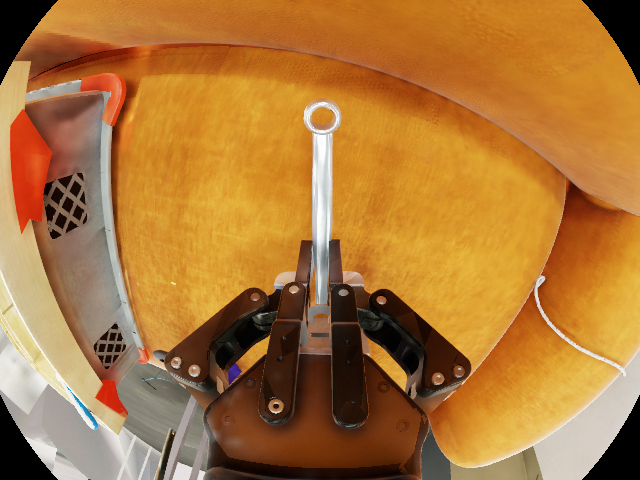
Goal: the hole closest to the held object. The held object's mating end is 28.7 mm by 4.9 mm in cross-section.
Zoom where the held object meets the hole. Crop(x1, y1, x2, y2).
crop(210, 190, 430, 410)
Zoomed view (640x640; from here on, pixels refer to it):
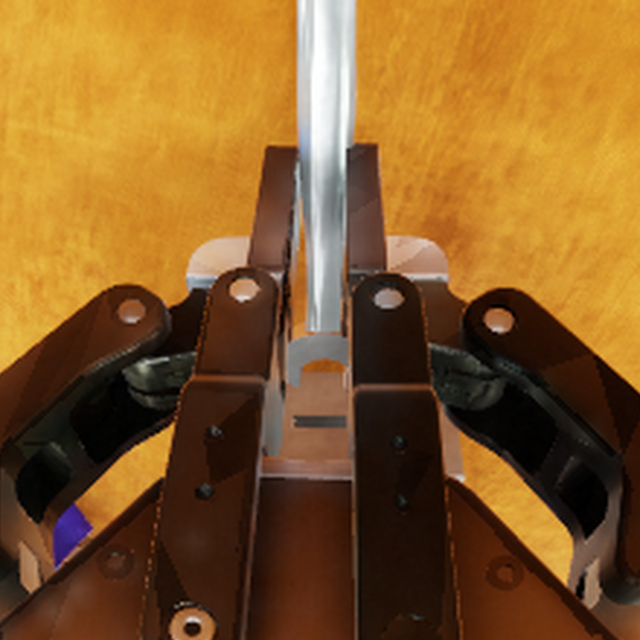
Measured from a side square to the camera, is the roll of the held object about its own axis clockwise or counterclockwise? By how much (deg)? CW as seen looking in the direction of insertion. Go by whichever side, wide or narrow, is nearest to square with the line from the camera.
2° counterclockwise
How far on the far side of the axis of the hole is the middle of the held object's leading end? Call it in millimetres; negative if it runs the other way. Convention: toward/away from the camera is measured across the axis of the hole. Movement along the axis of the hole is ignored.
-9.3
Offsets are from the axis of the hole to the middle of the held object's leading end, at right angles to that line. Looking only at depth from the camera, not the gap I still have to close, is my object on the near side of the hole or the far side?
It's on the near side.
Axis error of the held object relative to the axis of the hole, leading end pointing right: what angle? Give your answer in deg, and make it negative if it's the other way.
-1
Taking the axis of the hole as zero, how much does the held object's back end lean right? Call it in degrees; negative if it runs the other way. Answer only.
+1
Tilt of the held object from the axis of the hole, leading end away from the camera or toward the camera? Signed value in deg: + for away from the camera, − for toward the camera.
+8
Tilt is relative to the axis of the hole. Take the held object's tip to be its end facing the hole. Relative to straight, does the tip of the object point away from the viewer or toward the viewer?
away
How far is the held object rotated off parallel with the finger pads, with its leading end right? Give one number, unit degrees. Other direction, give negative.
0
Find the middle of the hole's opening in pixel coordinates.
[337, 421]
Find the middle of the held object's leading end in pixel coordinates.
[324, 383]
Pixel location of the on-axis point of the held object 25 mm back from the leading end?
[325, 331]
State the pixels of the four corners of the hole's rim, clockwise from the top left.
[292, 414], [381, 415], [382, 428], [291, 427]
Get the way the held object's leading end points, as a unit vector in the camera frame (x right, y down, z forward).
[0.00, 0.81, 0.59]
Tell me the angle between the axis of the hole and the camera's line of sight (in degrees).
40
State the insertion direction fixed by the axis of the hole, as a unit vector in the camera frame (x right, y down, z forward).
[0.02, 0.88, 0.47]
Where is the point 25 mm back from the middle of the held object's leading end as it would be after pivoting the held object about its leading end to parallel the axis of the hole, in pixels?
[322, 321]
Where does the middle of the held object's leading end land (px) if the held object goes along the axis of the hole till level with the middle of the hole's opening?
[326, 443]
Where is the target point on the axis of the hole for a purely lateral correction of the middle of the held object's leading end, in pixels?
[336, 361]
